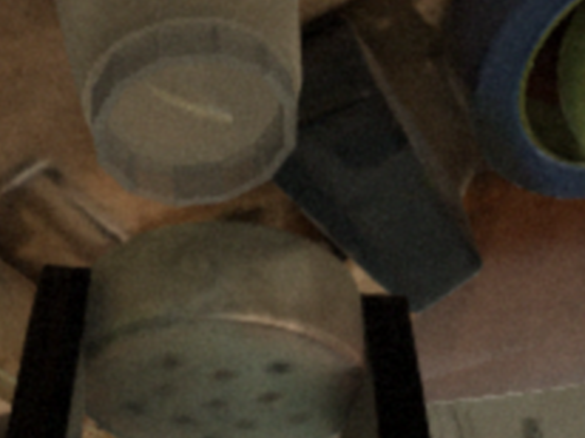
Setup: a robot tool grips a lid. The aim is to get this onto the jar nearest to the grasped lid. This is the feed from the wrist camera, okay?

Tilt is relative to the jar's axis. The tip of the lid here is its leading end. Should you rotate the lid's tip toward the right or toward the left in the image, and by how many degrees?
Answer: Toward the left, 7°

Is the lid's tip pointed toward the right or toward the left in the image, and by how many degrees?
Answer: Toward the right, 7°

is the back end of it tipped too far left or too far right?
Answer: left
